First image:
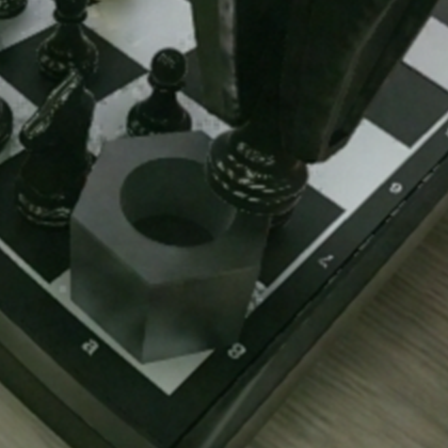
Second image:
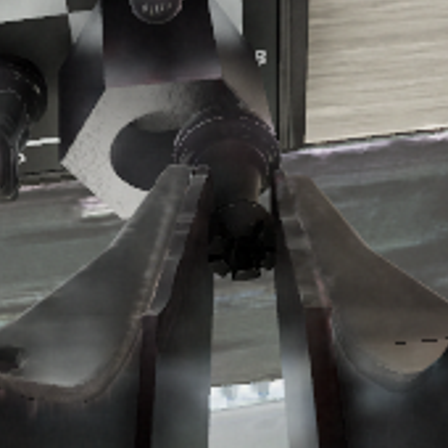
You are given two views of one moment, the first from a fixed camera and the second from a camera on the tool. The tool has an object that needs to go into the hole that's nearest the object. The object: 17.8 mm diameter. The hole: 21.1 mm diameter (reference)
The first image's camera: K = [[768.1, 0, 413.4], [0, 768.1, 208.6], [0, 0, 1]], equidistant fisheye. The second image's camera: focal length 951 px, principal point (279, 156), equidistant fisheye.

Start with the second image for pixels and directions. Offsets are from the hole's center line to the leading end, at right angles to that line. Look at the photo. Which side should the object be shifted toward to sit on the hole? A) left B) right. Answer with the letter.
A
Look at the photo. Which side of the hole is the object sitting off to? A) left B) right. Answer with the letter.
B
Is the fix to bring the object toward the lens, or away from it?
Away from the lens, 6.7 mm.
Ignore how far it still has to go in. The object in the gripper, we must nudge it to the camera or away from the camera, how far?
Away from the camera, 6.7 mm.
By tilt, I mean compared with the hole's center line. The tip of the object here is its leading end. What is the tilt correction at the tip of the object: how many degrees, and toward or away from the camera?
11° toward the camera
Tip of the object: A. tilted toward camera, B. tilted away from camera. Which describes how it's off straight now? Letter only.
B
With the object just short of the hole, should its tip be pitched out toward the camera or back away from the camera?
Out toward the camera
